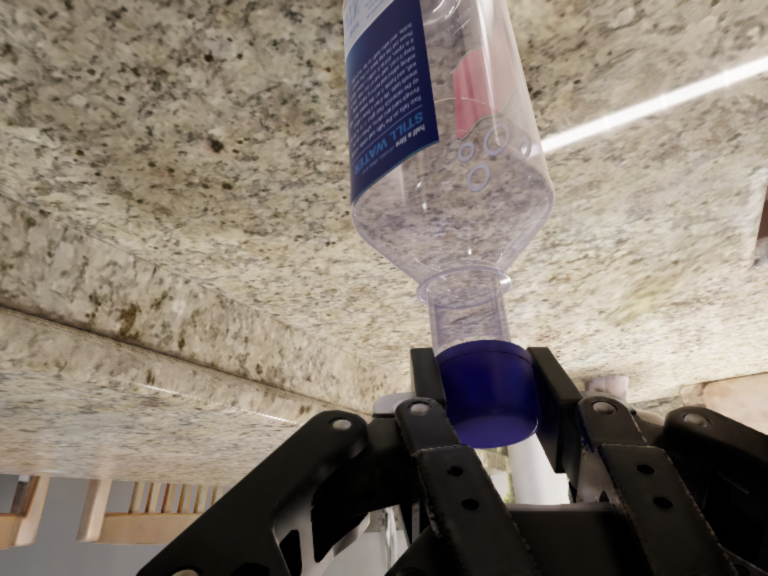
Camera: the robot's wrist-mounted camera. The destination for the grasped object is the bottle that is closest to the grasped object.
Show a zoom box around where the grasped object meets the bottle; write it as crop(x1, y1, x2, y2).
crop(380, 270, 540, 430)
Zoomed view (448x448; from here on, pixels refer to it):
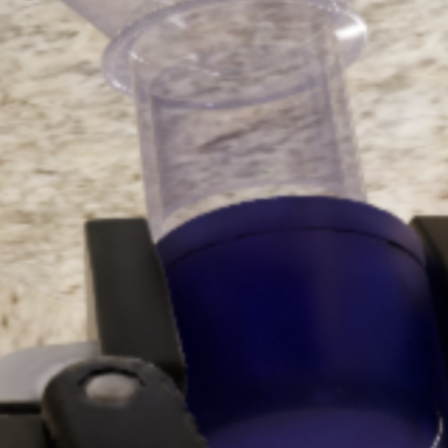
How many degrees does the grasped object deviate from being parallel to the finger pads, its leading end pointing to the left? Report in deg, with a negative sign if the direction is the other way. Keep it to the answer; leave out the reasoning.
0
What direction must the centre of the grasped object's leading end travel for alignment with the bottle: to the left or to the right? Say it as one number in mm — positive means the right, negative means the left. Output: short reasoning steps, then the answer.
Leading end at (279, 266), bottle at (257, 218)
Gap along the axis ≈ 6.4 mm
Pushed straight on, it lands at (271, 212)
Its miss has a component of 14.3 px to the right
Scale that way ≈ 8.85 px/mm
Offset = 14.3 / 8.85 = 1.6 mm
Answer: -1.6
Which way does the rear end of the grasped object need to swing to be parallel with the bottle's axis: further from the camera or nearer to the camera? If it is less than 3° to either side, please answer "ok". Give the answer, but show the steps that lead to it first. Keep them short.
If it were straight, the grasped object would be seen about 74° from end-on
It's seen about 62° from end-on
Its rear end leans 74 - 62 = 12° nearer to the camera, so its leading end points further from the camera
Answer: further
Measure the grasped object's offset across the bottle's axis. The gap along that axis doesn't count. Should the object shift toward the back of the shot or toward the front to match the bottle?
Toward the back
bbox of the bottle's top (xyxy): [149, 179, 368, 252]
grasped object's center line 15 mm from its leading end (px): (296, 392)
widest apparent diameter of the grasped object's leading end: 283 px
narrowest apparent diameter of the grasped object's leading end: 133 px
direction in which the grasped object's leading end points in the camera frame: [-0.01, -0.80, 0.60]
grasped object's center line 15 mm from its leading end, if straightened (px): (299, 401)
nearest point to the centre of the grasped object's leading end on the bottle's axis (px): (265, 272)
